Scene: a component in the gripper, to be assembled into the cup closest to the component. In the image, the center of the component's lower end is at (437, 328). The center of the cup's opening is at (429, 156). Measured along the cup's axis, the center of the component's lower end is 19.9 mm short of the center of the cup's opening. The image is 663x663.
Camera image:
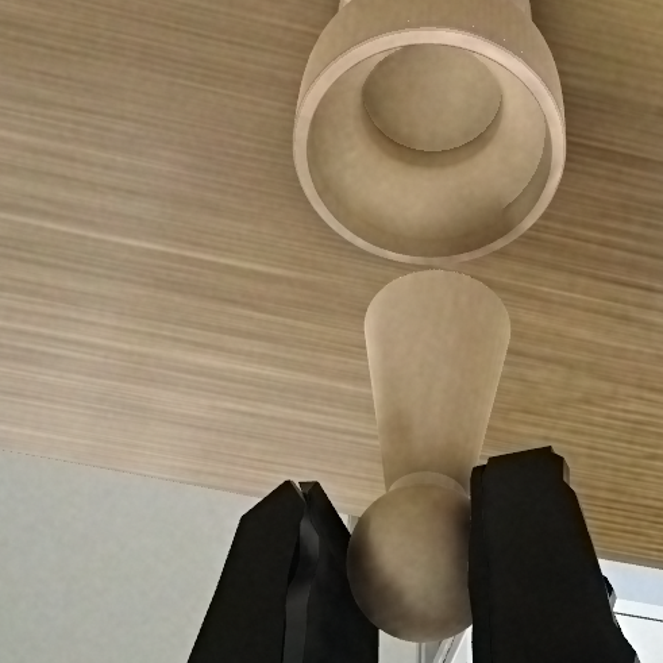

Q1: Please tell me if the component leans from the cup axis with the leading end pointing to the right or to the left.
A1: Right

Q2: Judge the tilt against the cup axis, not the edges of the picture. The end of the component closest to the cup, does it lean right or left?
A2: It leans right.

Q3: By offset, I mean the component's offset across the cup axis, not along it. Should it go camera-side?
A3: Yes.

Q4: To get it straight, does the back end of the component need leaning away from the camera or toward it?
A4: Away from the camera

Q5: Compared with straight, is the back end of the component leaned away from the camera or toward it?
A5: Toward the camera
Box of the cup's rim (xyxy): [307, 42, 551, 255]
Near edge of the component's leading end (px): (439, 268)
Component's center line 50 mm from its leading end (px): (423, 564)
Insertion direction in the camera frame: [0.01, -0.59, 0.80]
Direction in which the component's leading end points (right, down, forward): [0.03, -0.56, 0.82]
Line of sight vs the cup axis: 30°
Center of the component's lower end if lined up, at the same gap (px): (427, 221)
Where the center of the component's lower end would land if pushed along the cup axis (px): (438, 259)
